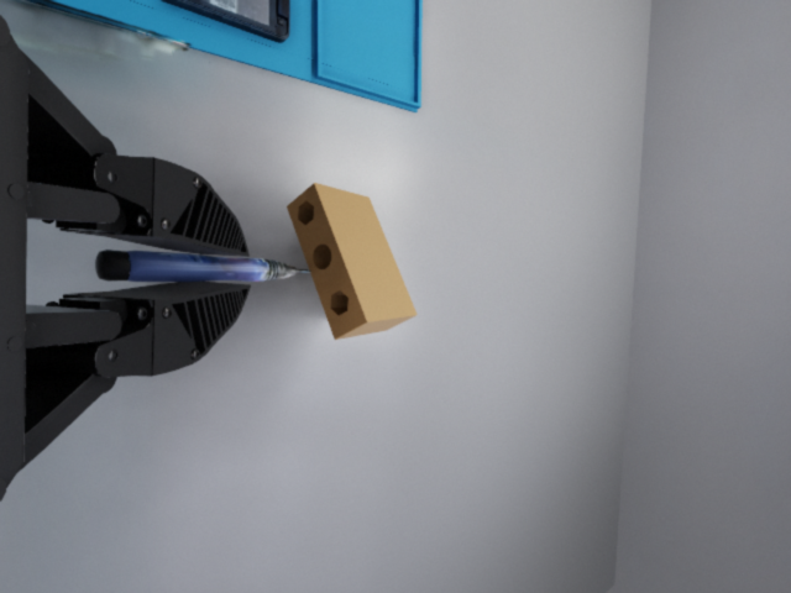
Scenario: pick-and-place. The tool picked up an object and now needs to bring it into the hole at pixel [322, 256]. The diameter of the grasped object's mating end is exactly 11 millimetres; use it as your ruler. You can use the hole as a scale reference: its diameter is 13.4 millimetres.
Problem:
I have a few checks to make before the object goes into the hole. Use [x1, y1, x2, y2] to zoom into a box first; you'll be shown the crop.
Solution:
[230, 200, 360, 330]
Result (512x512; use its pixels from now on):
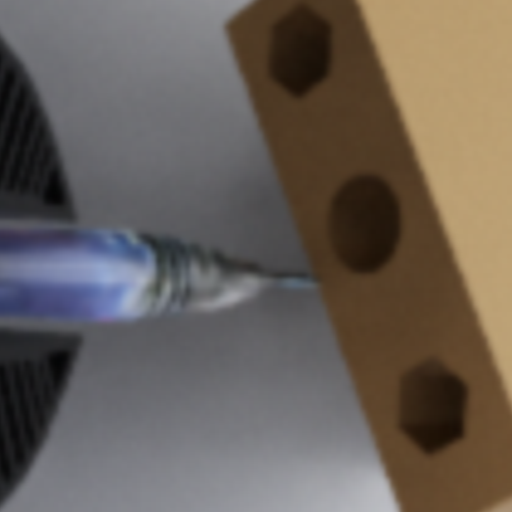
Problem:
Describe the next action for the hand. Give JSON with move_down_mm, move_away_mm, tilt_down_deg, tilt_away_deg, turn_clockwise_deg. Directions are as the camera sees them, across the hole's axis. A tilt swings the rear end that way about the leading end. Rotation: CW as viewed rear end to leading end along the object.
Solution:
{"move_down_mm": -8.1, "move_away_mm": -6.2, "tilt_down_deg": 0, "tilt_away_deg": -7, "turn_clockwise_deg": 0}
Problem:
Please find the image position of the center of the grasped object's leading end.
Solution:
[319, 282]
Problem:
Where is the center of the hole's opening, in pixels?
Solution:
[364, 224]
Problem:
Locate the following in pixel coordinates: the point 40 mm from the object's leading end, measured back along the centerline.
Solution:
[45, 273]
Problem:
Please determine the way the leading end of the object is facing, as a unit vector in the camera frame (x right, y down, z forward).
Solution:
[0.65, -0.02, 0.76]
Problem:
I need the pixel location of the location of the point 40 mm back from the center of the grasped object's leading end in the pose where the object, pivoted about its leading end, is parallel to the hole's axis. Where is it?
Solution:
[70, 277]
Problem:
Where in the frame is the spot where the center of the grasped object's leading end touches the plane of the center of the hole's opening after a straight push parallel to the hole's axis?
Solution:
[329, 282]
